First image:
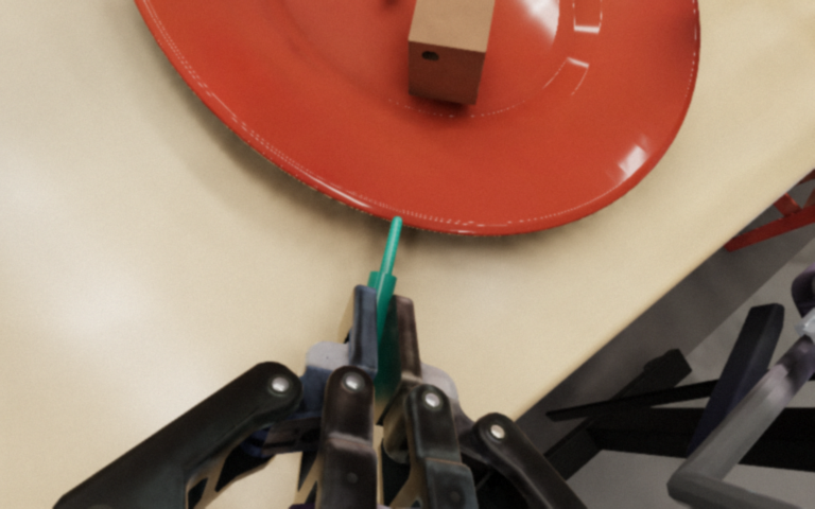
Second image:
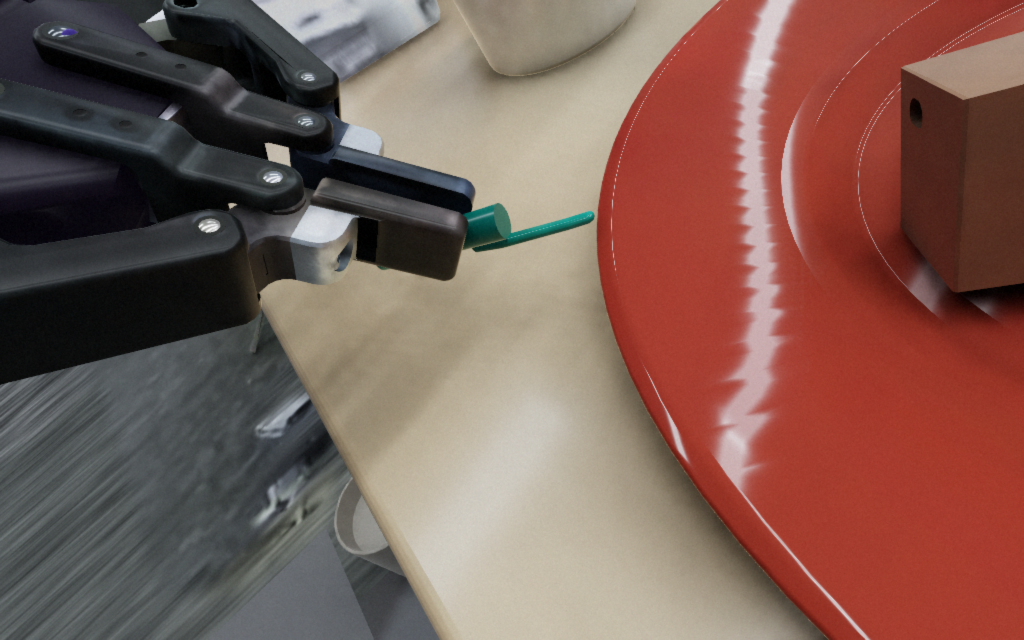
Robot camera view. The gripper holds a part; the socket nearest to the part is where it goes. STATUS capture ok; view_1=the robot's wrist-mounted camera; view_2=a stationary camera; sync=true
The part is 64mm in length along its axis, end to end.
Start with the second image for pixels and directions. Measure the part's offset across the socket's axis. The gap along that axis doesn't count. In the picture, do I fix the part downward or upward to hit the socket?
Fix it upward in the picture.
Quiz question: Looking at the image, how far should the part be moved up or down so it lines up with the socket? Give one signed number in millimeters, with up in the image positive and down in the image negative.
+4.6 mm
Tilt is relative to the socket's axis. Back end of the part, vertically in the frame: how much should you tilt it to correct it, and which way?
2°, up
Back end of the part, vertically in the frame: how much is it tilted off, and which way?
2°, down
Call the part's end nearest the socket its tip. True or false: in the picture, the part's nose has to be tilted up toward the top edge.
False
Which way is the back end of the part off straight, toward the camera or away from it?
Away from the camera, by 2°.
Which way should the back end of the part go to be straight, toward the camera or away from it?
Toward the camera, by 2°.
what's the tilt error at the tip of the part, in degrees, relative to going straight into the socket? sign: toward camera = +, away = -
+2°
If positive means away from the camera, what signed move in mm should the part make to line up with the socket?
-1.6 mm
